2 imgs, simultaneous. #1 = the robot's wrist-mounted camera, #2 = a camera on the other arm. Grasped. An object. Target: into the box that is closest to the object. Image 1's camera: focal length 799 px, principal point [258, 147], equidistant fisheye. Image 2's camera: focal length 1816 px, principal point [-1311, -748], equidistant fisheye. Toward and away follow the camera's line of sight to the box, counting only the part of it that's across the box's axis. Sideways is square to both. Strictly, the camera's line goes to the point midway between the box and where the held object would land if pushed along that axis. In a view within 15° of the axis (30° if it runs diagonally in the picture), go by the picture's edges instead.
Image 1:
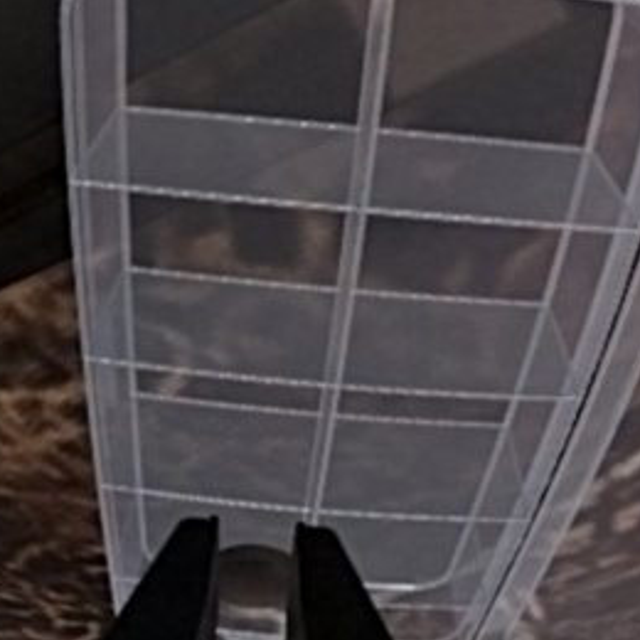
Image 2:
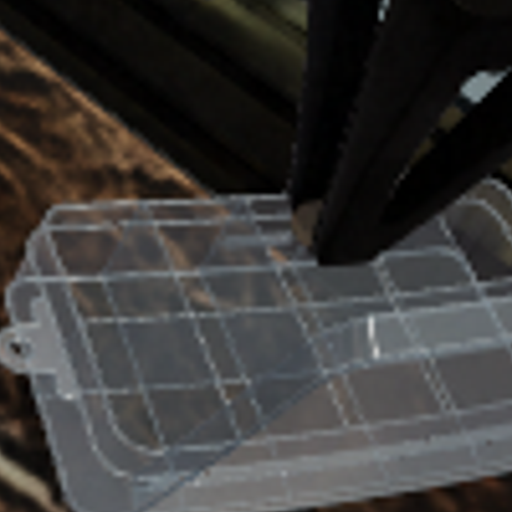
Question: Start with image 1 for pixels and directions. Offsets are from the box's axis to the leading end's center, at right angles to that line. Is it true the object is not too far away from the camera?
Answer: No

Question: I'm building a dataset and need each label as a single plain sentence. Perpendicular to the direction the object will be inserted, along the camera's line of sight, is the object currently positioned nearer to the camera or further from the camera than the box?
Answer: It is positioned further from the camera.

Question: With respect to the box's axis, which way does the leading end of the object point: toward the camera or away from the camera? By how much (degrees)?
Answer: 0.3° toward

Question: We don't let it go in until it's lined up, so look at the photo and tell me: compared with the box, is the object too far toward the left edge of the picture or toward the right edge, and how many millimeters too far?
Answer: Toward the right edge, 8.4 mm

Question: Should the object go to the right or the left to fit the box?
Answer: It should go to the left.
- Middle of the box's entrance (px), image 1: [208, 442]
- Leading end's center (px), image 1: [255, 562]
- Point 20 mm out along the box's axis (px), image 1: [184, 566]
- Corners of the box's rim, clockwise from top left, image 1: [89, 360], [334, 388], [314, 509], [102, 484]
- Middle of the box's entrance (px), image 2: [315, 246]
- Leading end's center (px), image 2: [314, 234]
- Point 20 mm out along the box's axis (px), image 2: [363, 167]
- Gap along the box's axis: 10.9 mm
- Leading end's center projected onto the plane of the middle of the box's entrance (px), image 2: [287, 277]
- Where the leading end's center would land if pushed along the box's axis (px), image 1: [262, 500]

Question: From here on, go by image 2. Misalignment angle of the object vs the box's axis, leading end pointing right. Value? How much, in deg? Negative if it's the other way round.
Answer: -0.9
